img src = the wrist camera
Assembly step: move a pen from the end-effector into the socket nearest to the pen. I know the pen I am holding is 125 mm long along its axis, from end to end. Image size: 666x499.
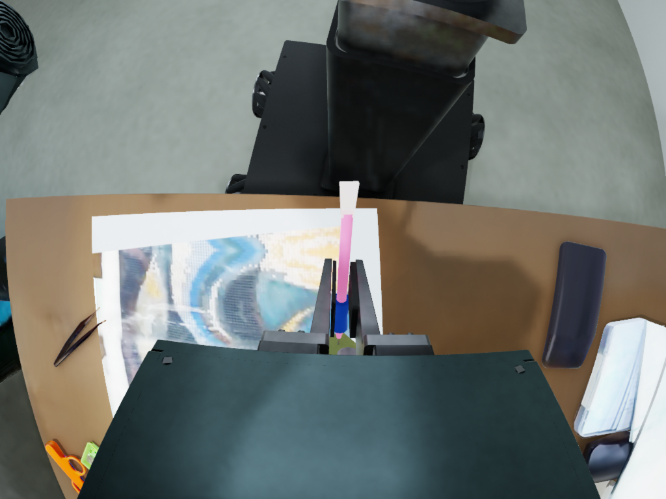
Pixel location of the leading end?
(338, 343)
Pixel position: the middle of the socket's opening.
(349, 354)
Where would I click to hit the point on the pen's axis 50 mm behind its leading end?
(341, 294)
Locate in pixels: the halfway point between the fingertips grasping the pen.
(342, 277)
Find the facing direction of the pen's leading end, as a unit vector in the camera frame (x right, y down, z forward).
[-0.03, 0.80, 0.60]
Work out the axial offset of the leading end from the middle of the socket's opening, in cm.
1.3 cm
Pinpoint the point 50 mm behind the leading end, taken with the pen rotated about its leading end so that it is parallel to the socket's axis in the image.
(342, 283)
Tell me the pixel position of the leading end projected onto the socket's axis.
(350, 341)
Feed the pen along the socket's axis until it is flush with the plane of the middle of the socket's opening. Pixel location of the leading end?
(337, 357)
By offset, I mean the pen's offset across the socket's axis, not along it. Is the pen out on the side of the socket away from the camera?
No
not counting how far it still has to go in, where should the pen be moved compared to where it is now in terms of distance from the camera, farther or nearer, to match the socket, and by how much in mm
farther, 4 mm
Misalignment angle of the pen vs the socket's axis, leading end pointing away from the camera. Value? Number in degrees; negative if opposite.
13.3
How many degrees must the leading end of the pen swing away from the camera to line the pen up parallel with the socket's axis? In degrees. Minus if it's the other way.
-13.3
